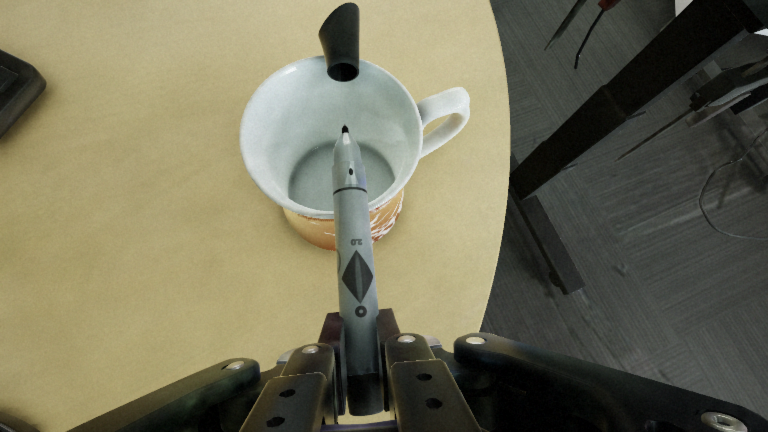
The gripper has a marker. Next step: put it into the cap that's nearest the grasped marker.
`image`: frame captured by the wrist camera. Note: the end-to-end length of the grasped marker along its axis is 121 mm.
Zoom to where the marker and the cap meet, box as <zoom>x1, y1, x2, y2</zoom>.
<zoom>270, 30, 440, 200</zoom>
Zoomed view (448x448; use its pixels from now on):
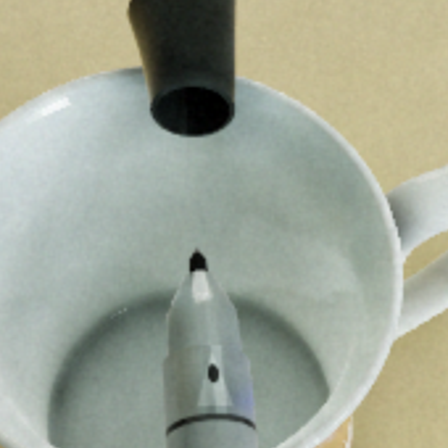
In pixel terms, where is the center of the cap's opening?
[193, 111]
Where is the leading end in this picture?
[196, 246]
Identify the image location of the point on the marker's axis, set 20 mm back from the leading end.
[204, 345]
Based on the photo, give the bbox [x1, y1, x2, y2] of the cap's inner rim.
[156, 86, 229, 134]
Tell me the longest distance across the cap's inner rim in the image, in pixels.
74 px
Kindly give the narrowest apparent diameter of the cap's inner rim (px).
48 px
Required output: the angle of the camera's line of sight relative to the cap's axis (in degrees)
52°
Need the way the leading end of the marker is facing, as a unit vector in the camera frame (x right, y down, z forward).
[-0.10, -0.94, 0.34]
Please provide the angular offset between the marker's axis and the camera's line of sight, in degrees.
55°
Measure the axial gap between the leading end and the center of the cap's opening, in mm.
30.5 mm
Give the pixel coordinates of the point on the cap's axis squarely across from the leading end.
[195, 254]
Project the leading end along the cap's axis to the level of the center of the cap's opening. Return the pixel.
[193, 102]
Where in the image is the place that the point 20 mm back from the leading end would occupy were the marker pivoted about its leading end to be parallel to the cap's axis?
[198, 349]
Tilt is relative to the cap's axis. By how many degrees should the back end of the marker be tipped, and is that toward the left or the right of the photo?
3°, toward the left.
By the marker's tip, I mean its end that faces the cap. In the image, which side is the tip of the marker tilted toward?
Left
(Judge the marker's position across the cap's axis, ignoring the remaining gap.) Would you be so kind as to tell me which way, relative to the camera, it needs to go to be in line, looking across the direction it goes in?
Away from the camera
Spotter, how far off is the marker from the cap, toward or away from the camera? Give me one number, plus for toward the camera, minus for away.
+2.6 mm
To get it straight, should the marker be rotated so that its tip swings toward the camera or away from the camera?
Toward the camera
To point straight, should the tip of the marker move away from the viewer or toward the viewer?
toward
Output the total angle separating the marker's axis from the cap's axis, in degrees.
6°
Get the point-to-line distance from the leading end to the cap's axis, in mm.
2.6 mm
